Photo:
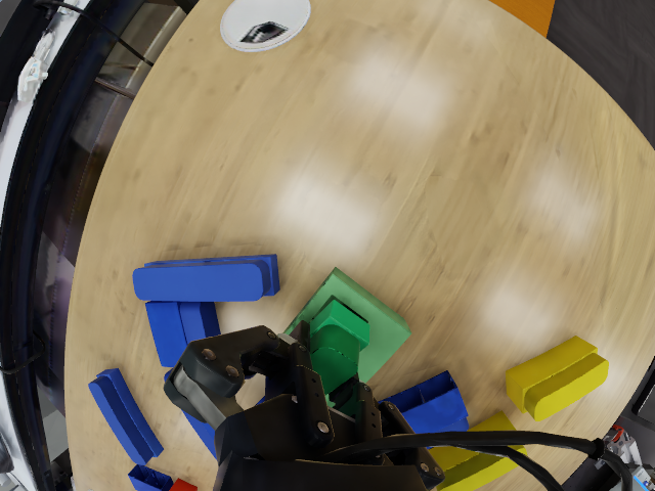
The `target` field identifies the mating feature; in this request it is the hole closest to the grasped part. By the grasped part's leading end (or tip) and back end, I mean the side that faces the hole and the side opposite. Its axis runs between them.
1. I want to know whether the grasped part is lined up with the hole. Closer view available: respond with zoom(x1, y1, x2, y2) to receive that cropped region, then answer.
zoom(230, 250, 410, 430)
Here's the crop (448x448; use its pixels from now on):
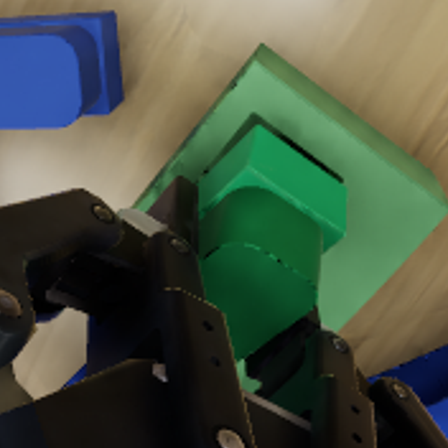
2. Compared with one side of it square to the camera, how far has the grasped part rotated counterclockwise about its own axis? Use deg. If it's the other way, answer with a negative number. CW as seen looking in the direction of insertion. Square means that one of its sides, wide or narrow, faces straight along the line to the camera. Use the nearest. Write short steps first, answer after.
Across its leading end, its midline runs from (187, 192) to (275, 251)
Square to the camera, that would run from (178, 209) to (286, 235)
So it's rolled about 27° clockwise
Answer: -27
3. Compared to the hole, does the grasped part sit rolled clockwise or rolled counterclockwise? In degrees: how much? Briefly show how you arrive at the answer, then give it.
Across its leading end, its midline runs from (187, 192) to (275, 251)
Matched to the hole, that would run from (186, 193) to (276, 250)
So it's rolled about 2° clockwise
Answer: Clockwise, 2°
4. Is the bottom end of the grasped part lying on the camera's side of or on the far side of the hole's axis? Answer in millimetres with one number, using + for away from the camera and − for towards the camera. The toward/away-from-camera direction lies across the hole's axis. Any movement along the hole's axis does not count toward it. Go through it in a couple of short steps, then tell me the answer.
Leading end at (232, 223), hole at (230, 226)
Gap along the axis ≈ 11.7 mm
Pushed straight in, it lands at (236, 207)
Its miss has a component of 19.8 px towards the camera
Scale that way ≈ 3.06 px/mm
Offset = 19.8 / 3.06 = 6.5 mm
Answer: -6.5
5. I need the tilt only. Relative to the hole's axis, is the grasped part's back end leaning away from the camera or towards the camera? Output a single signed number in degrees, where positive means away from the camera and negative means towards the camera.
+18
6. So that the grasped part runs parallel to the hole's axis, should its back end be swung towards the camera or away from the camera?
Towards
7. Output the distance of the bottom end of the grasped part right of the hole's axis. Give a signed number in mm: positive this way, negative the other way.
+0.1
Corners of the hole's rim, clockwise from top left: (253, 110), (345, 179), (211, 328), (124, 266)
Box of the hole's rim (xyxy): [124, 110, 345, 328]
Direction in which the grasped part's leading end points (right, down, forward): [0.15, -0.38, 0.92]
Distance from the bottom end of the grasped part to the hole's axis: 6.5 mm
